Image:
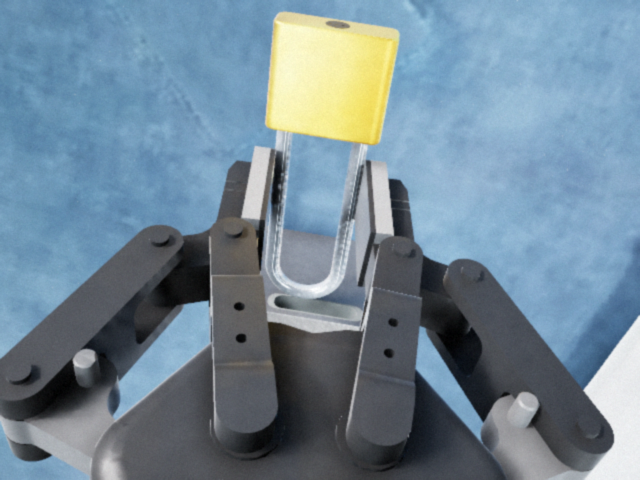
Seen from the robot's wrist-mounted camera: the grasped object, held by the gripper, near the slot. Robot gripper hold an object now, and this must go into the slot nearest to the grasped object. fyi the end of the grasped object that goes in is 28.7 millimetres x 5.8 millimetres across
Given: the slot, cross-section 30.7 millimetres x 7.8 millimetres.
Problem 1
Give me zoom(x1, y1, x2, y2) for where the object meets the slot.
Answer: zoom(110, 10, 490, 390)
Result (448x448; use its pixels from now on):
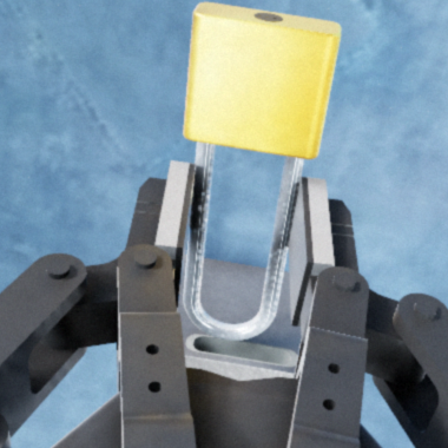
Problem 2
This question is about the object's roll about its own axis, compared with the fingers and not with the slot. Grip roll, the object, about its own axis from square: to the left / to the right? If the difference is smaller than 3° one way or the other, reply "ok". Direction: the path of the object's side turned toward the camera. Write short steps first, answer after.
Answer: Across its leading end, its midline runs from x=205, y=334 to x=244, y=341
Square in the fingers, that would run from x=205, y=336 to x=244, y=340
So it's rolled about 6° to the left
So: left
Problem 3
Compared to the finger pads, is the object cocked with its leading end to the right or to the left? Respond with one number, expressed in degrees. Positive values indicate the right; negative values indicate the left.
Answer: 1
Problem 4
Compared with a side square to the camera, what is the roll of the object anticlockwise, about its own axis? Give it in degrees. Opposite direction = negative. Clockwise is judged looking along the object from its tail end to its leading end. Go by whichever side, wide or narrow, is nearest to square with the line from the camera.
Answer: -3
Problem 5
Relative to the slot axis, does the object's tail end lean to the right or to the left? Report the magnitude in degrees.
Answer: left, 1°
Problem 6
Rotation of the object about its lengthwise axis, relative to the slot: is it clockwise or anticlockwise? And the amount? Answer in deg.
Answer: clockwise, 1°
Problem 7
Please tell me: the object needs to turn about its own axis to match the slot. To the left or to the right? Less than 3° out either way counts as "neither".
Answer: neither
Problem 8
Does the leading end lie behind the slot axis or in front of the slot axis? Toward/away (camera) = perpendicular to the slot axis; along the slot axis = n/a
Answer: behind
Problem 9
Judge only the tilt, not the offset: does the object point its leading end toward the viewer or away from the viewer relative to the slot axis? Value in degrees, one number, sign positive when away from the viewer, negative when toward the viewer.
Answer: 0
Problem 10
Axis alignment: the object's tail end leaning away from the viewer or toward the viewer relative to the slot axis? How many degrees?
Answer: 0°
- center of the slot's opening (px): x=242, y=349
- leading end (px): x=225, y=338
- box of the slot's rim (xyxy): [193, 336, 290, 364]
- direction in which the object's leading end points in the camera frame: [-0.12, 0.83, 0.55]
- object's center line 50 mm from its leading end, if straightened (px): x=246, y=198
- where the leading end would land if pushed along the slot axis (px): x=224, y=343
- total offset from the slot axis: 6.1 mm
